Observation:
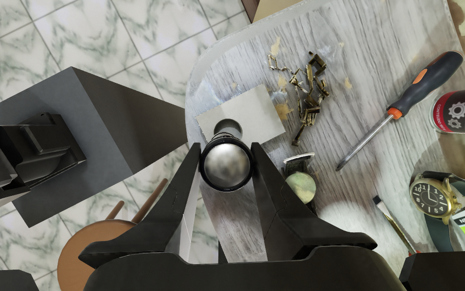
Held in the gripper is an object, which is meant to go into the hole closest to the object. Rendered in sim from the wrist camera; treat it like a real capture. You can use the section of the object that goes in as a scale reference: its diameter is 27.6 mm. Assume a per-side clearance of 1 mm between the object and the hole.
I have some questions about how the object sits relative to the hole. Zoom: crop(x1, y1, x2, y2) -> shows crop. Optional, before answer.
crop(180, 90, 280, 190)
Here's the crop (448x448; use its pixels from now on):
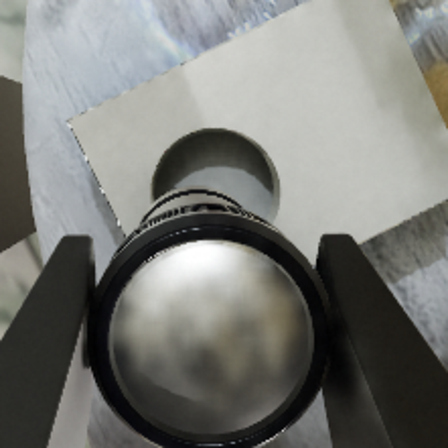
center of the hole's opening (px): (215, 193)
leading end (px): (196, 247)
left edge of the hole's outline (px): (150, 193)
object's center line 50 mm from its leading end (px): (201, 279)
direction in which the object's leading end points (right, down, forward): [-0.06, -0.11, 0.99]
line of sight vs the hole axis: 3.4 degrees
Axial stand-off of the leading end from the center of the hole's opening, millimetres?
Hard to tell when looking along the axis: about 0 to 10 mm. A look from the side would help.
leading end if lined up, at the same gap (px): (216, 194)
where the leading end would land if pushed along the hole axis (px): (196, 245)
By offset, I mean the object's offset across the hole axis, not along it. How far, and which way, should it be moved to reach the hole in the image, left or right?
4.5 mm right
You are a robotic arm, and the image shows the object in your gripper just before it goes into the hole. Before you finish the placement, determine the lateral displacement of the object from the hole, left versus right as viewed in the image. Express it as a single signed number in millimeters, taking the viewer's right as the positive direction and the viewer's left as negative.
-4.5 mm
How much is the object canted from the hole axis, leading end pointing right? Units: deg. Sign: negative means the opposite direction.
-0.1
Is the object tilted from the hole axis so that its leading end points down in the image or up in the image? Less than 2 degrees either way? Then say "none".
none
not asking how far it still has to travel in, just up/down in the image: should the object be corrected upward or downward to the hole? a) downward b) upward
b
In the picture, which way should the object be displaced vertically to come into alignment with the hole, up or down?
Up
